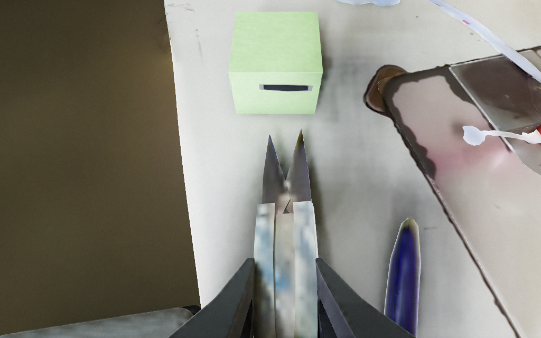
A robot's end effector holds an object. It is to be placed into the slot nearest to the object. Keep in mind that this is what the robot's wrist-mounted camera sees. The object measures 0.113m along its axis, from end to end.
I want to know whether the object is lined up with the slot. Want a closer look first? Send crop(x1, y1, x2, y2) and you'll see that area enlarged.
crop(170, 70, 400, 300)
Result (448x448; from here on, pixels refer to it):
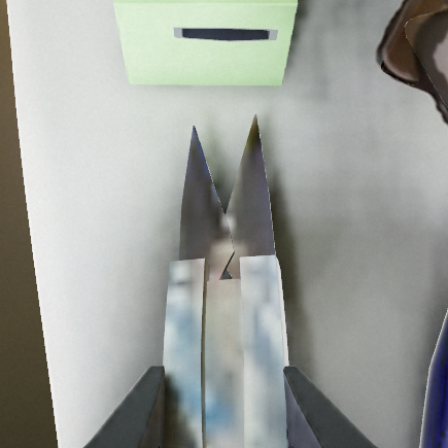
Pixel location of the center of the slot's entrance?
(225, 34)
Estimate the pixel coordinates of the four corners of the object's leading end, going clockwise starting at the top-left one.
(192, 122), (256, 113), (257, 116), (193, 125)
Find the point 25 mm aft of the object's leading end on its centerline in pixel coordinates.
(226, 203)
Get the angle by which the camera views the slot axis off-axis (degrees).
46.0
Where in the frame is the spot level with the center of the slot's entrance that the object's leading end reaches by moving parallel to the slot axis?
(224, 48)
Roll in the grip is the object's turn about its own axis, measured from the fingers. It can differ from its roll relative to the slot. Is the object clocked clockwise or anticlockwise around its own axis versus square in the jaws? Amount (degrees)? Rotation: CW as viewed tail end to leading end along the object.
12.7° anticlockwise
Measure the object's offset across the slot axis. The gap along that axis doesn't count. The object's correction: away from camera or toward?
Toward the camera.
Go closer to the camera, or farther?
Closer.
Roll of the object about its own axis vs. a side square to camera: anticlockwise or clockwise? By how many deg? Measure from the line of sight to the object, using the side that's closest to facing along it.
10.7° anticlockwise
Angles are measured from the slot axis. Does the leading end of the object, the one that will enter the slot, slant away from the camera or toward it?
away
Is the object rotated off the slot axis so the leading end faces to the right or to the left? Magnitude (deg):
0.7° left
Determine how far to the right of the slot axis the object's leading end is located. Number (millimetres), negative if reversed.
0
